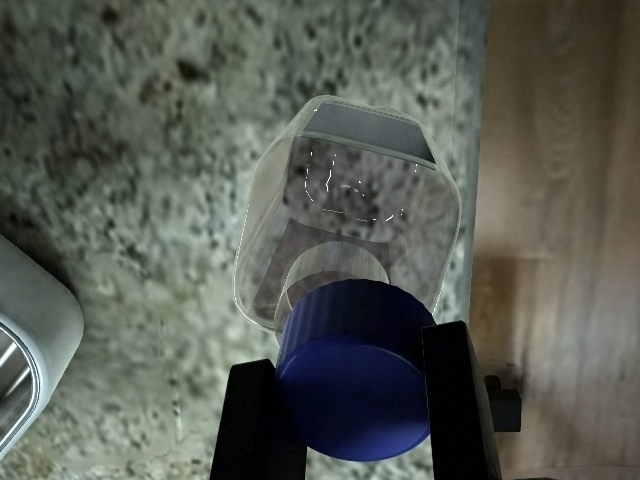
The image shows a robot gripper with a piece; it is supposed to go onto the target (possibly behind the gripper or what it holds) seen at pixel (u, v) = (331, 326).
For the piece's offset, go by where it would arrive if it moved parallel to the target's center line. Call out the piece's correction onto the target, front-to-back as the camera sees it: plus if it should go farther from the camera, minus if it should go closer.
+3 mm

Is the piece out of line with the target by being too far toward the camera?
Yes

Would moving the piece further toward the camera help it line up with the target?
No

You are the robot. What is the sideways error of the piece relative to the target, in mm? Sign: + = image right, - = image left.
+6 mm

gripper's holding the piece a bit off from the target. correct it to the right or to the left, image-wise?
to the left

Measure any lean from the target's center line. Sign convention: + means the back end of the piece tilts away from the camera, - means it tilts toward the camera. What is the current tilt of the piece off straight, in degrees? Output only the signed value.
+12
